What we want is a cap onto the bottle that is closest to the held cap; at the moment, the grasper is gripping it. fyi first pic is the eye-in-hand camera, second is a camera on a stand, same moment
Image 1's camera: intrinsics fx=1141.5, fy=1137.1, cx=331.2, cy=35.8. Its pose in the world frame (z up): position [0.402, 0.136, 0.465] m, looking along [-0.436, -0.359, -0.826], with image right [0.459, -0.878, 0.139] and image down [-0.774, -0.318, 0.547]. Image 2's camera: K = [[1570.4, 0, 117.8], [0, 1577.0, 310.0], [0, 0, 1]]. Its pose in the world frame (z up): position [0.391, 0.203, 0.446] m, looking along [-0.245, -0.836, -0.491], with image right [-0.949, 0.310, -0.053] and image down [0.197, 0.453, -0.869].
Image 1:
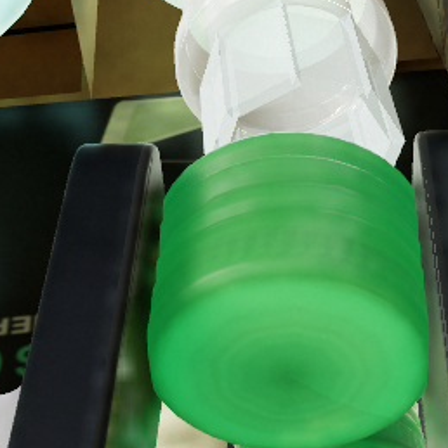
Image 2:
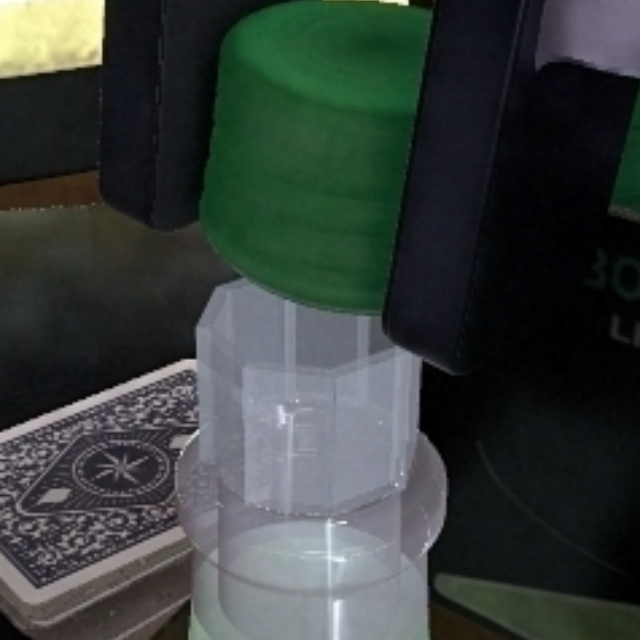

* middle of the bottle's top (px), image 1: (305, 155)
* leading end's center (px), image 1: (291, 219)
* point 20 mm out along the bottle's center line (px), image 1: (332, 301)
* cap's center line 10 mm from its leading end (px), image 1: (291, 299)
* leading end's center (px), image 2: (345, 245)
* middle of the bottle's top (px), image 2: (310, 318)
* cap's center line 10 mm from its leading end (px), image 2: (362, 140)
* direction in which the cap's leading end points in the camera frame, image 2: [-0.06, 0.84, 0.53]
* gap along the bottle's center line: 7 mm
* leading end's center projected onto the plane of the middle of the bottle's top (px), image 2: (344, 317)
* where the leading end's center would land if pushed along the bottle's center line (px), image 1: (284, 172)
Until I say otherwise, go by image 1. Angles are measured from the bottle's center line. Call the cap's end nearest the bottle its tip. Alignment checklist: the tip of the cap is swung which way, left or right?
right
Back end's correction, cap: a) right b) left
a
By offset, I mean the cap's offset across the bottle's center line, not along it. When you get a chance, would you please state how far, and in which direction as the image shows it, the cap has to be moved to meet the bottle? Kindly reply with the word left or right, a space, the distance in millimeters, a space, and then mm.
right 2 mm
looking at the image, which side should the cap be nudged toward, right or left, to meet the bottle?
right
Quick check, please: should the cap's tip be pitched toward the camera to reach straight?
No
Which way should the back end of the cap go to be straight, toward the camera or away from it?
Toward the camera, by 2°.
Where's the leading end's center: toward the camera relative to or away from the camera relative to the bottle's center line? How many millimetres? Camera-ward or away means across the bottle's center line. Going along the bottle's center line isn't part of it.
away, 2 mm
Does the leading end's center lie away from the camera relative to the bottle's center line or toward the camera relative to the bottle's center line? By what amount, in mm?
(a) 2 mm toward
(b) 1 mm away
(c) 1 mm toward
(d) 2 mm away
d
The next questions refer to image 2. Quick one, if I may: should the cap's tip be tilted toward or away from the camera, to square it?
Toward
